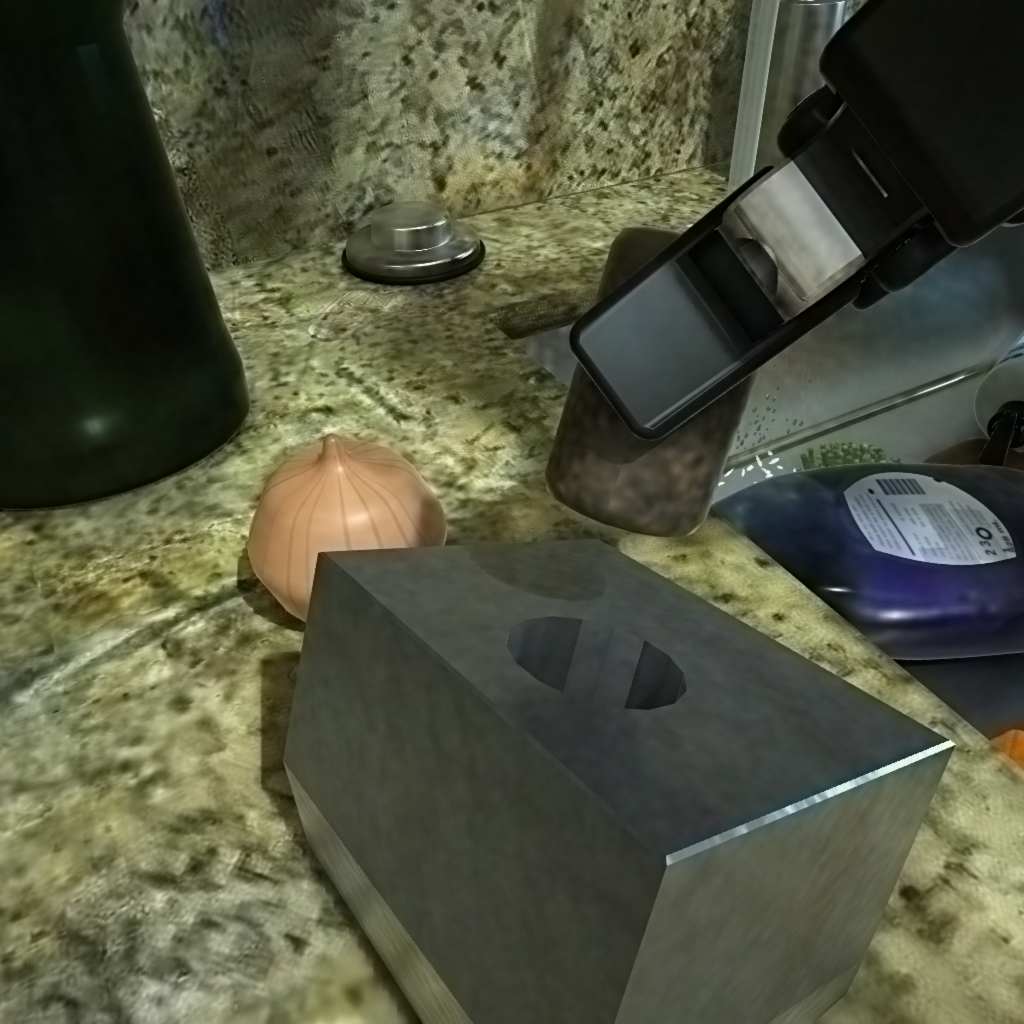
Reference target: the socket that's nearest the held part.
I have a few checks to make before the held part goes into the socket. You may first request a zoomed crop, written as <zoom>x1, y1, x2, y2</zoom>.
<zoom>340, 330, 820, 810</zoom>
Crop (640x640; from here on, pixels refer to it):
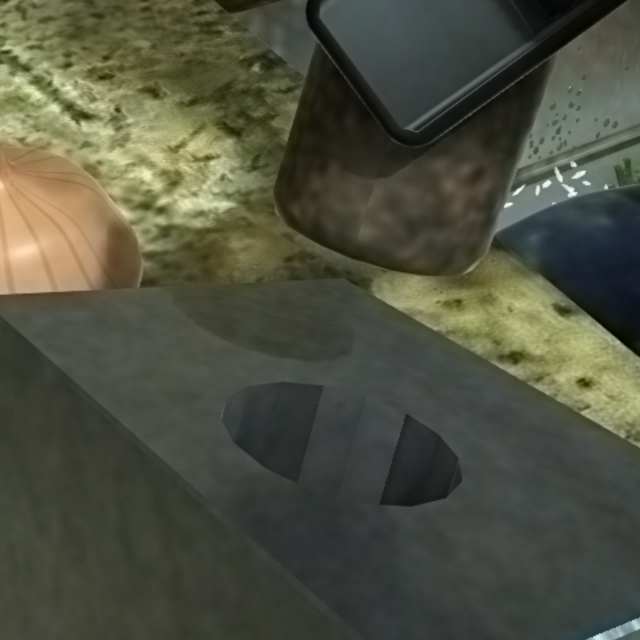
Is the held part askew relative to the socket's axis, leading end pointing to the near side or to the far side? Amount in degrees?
near side, 1°
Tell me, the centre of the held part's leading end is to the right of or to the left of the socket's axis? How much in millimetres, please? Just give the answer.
left, 3 mm
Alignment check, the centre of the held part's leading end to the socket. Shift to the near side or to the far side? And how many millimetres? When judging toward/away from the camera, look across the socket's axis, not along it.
near side, 11 mm
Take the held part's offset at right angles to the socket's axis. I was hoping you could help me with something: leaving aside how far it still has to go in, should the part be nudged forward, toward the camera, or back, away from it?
forward
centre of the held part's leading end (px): (371, 245)
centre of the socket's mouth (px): (342, 438)
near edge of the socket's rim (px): (327, 495)
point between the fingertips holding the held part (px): (378, 78)
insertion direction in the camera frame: [-0.22, 0.93, 0.29]
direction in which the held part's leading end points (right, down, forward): [-0.26, 0.93, 0.27]
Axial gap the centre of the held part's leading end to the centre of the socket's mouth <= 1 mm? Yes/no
no
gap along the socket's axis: 24 mm
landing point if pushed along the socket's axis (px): (328, 401)
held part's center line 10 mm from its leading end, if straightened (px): (390, 174)
